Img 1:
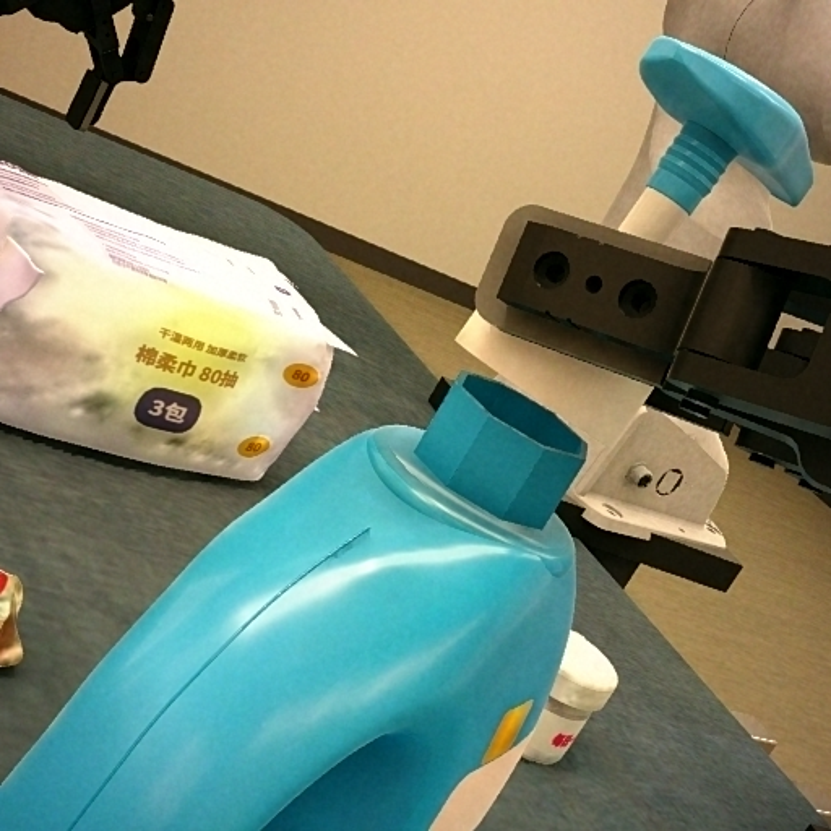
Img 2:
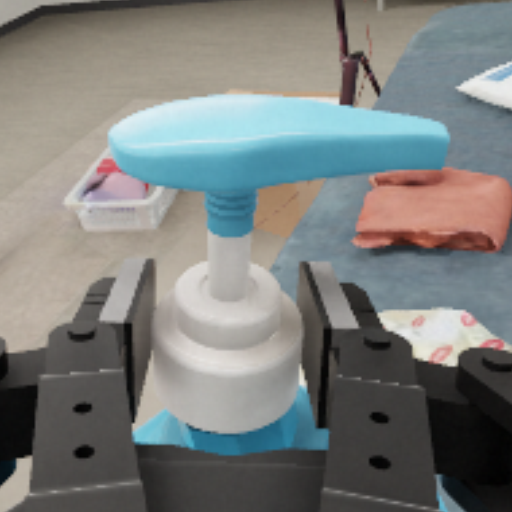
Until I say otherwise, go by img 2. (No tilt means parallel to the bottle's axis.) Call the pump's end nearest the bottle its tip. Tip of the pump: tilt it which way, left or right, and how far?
12° to the right
